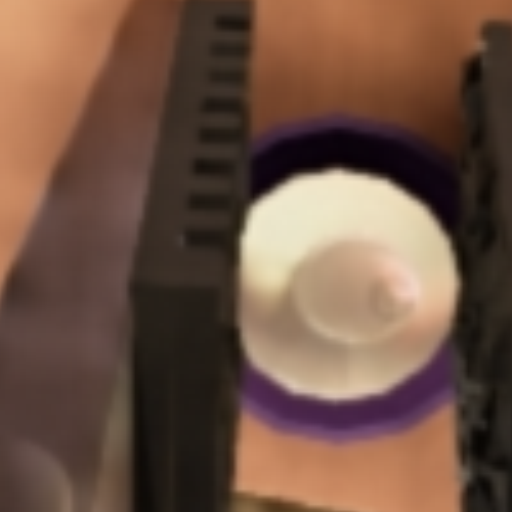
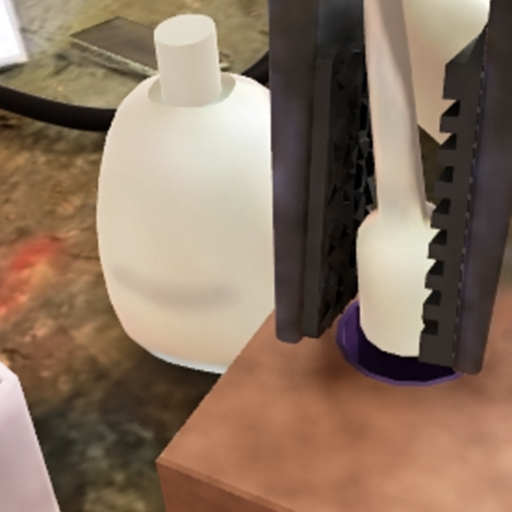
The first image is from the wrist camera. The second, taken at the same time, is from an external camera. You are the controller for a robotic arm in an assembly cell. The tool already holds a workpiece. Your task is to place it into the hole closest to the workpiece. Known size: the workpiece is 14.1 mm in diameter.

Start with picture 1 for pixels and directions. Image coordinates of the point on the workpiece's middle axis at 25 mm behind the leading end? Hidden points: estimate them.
[347, 288]
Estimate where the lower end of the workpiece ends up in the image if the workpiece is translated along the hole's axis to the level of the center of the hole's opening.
[337, 280]
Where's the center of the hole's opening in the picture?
[339, 280]
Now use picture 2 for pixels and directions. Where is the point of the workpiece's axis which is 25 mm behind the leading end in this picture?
[401, 191]
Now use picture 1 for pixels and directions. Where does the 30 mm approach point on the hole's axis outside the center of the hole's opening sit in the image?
[336, 336]
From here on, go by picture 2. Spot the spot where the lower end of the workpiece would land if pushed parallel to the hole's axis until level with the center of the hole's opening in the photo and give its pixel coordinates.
[413, 333]
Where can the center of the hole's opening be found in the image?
[412, 333]
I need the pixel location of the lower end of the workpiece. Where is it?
[413, 317]
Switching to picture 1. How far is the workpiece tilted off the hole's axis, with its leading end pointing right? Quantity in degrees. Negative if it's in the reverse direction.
-1.6
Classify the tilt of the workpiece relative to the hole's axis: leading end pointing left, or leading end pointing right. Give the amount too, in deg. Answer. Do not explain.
1.6 deg left
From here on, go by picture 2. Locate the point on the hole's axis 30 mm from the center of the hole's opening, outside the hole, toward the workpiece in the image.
[410, 168]
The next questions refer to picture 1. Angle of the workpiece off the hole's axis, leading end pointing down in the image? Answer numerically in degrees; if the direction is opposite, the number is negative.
5.4
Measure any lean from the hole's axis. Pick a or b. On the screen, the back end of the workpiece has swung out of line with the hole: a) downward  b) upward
b
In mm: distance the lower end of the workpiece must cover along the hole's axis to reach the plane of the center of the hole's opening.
3 mm
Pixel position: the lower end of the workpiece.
[337, 285]
